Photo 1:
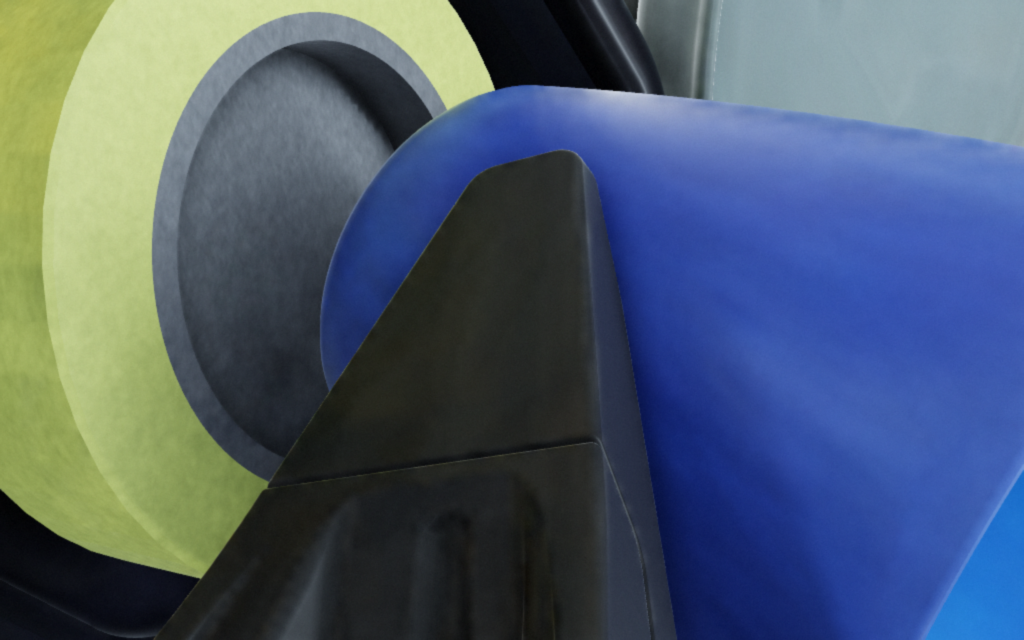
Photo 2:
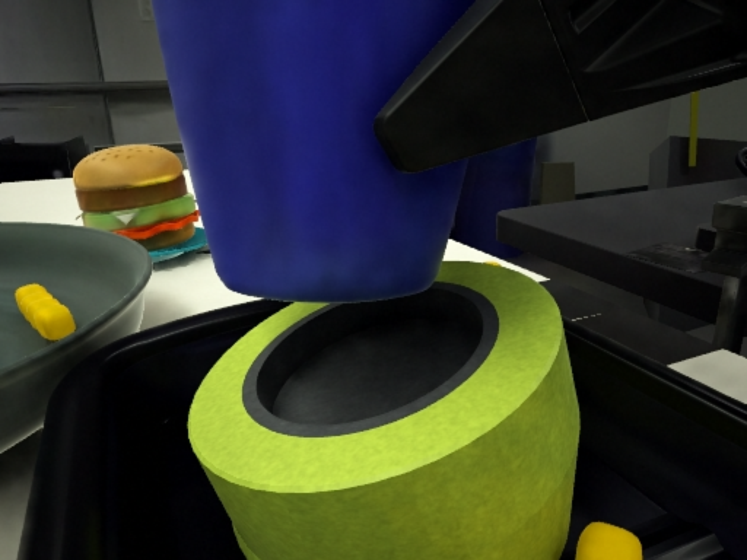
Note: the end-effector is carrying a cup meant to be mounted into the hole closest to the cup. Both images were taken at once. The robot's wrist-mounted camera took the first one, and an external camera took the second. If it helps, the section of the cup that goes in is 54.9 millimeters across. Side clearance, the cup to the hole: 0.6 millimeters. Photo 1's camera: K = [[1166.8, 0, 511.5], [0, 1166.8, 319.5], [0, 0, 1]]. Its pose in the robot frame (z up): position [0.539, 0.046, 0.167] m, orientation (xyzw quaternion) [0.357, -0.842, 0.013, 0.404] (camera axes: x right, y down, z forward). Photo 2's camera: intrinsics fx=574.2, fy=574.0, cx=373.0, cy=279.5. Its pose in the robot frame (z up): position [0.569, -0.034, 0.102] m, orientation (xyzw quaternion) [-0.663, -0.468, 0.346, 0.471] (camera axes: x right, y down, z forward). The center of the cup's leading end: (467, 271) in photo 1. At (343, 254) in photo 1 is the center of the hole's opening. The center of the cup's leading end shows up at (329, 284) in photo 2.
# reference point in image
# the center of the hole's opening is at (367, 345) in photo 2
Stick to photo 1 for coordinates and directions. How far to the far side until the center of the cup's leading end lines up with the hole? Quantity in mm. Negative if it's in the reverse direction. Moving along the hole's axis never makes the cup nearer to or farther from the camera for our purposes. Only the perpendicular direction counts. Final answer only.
-6
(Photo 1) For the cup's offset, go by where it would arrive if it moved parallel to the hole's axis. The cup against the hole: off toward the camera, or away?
away
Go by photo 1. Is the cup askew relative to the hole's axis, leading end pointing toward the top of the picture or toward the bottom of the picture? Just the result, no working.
Up
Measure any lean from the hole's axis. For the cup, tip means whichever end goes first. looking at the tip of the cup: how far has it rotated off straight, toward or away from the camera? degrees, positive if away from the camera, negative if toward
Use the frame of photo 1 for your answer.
+8°
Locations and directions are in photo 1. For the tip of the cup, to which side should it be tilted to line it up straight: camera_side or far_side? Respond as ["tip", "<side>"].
["tip", "camera_side"]
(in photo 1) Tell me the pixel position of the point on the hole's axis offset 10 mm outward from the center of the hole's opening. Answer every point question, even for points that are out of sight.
(401, 255)
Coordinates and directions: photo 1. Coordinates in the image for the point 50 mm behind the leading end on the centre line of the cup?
(784, 450)
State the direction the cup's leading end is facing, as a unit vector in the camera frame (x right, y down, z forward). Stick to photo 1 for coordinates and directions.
[-0.69, -0.40, 0.60]
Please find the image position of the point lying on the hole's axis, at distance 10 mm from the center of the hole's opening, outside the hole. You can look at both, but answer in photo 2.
(354, 309)
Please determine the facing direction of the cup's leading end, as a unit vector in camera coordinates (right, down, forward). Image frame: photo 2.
[-0.01, 0.99, 0.17]
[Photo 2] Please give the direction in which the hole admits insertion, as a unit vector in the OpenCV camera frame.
[0.29, 0.87, 0.39]
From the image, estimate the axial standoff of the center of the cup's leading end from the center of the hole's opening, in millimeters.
16 mm
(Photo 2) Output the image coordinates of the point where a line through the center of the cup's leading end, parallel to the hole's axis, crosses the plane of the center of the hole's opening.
(350, 340)
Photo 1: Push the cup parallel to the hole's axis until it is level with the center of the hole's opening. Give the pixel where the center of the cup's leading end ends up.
(374, 269)
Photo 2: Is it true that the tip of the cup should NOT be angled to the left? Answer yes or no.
yes
